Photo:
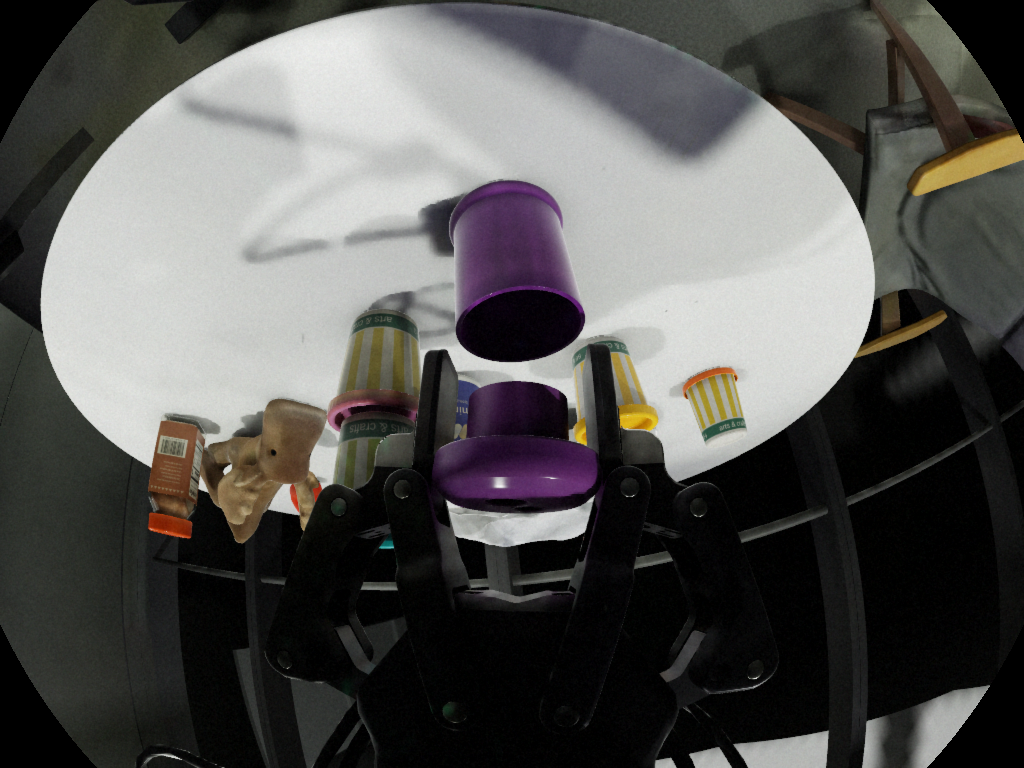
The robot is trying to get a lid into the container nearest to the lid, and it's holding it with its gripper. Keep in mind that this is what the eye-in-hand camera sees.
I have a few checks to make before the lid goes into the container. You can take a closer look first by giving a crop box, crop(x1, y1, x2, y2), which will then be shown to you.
crop(350, 180, 710, 540)
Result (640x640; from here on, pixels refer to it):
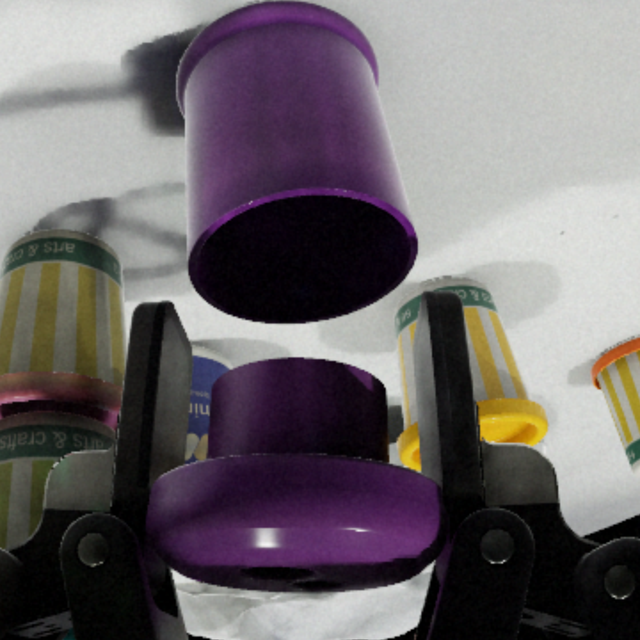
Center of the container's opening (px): (304, 265)
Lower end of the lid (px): (299, 397)
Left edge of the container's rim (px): (198, 280)
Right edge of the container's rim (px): (410, 253)
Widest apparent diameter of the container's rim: 213 px
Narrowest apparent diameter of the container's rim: 121 px
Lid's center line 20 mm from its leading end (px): (296, 515)
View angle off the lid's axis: 66.2 degrees
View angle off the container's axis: 55.4 degrees
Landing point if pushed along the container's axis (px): (283, 268)

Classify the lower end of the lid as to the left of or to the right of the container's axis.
Left

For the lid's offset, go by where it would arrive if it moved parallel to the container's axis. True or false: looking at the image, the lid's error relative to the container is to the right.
False

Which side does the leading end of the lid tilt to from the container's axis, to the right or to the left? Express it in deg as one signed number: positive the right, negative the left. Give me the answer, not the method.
7.2
